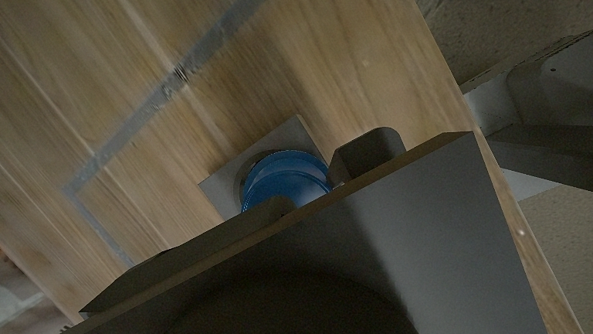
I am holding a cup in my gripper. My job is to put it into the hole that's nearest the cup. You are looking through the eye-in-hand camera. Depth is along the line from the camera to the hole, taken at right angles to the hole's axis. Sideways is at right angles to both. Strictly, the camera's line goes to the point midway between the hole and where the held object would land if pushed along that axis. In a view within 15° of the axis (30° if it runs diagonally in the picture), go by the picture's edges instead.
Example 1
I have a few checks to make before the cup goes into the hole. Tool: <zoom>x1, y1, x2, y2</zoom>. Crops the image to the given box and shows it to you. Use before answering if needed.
<zoom>180, 70, 410, 300</zoom>
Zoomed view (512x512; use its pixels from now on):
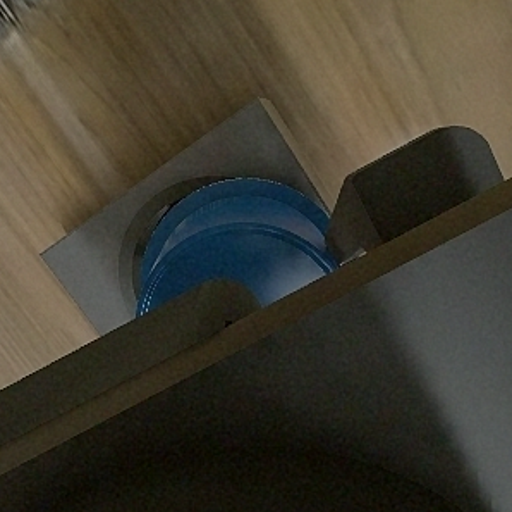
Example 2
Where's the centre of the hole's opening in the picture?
(220, 285)
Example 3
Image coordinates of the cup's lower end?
(246, 281)
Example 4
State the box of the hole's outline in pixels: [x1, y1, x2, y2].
[131, 191, 316, 369]
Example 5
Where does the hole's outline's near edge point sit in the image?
(264, 205)
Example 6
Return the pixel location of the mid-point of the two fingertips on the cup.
(250, 307)
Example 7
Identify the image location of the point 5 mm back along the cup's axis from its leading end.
(246, 285)
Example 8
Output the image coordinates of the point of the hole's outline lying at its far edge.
(182, 355)
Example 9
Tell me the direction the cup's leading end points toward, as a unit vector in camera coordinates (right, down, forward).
[-0.02, -0.14, 0.99]
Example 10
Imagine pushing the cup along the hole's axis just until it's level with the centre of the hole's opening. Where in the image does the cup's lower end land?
(252, 270)
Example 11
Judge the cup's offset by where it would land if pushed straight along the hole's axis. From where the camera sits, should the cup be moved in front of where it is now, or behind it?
behind
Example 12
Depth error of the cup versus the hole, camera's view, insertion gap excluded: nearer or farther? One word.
nearer
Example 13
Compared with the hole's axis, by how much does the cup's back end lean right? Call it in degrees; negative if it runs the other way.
6
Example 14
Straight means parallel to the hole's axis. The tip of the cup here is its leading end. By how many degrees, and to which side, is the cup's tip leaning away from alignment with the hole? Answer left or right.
6 degrees, left
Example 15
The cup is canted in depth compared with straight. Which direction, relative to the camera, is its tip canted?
Away from the camera
